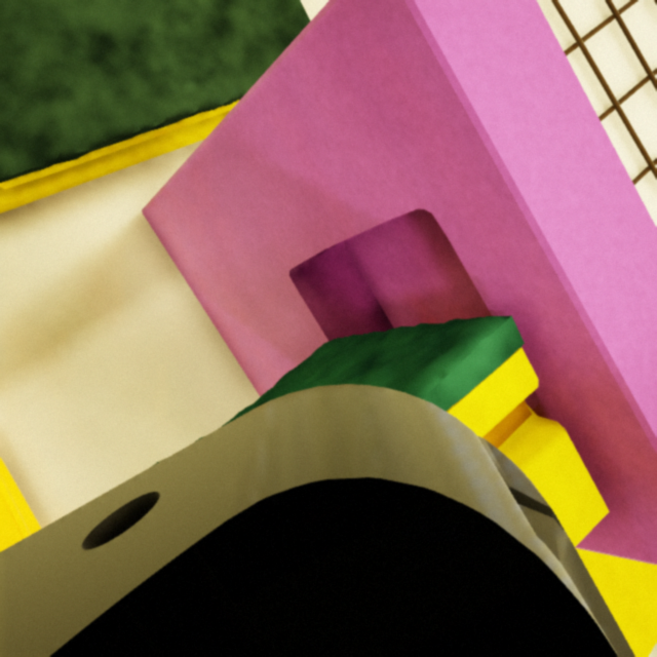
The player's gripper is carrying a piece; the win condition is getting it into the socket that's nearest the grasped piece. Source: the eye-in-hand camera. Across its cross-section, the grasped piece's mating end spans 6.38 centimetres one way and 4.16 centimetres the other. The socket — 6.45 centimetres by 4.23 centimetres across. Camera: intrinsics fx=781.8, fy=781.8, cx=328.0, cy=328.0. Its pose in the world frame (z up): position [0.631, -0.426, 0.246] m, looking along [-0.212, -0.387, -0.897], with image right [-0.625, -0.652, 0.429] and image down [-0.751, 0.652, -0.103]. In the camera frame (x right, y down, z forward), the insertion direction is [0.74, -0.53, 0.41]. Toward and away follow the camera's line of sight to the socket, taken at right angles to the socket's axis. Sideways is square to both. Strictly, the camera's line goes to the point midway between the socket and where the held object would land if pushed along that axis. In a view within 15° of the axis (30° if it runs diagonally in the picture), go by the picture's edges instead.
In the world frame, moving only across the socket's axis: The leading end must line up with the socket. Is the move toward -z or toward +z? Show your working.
Move toward the bottom of the picture ≈ -20.4 mm, along [-0.95, 0.15, 0.29]
Move further from the camera ≈ 4.0 mm, along [-0.28, 0.04, -0.96]
z: -20.4 × 0.29 + 4.0 × -0.96 = -9.8 mm
Final answer: -z
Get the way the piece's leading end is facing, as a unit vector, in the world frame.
[-0.15, -0.99, 0.00]
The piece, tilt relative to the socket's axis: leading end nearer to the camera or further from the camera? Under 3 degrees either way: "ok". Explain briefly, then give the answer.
If it were straight, the piece would be seen about 62° from end-on
It's seen about 62° from end-on
Its tail end leans 62 - 62 = 0°
Final answer: ok
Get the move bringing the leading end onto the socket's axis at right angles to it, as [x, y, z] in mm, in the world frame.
[18.2, -2.8, -9.7]
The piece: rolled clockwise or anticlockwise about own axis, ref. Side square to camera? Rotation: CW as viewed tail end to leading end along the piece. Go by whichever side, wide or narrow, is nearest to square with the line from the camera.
Clockwise
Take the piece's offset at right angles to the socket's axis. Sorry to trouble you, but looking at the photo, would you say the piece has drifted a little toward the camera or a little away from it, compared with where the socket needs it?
toward
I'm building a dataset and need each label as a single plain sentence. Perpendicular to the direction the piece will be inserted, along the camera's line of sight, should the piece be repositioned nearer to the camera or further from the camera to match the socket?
It should be repositioned further from the camera.
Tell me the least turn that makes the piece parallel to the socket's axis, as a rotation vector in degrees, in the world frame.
[0, 0, 0]
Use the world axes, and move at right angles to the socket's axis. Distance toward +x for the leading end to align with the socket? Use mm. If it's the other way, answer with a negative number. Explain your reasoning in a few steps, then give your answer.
Move toward the bottom of the picture ≈ -20.4 mm, along [-0.95, 0.15, 0.29]
Move further from the camera ≈ 4.0 mm, along [-0.28, 0.04, -0.96]
x: -20.4 × -0.95 + 4.0 × -0.28 = 18.3 mm
Final answer: 18.3
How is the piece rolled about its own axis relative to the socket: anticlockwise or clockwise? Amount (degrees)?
2 degrees clockwise
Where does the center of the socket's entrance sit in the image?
(394, 327)
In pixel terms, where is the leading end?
(456, 405)
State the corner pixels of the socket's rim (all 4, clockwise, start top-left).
(283, 268), (427, 202), (545, 408), (372, 411)
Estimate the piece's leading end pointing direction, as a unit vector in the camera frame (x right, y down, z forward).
[0.74, -0.53, 0.41]
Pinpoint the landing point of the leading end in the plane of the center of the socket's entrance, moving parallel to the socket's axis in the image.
(464, 398)
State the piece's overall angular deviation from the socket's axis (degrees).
0
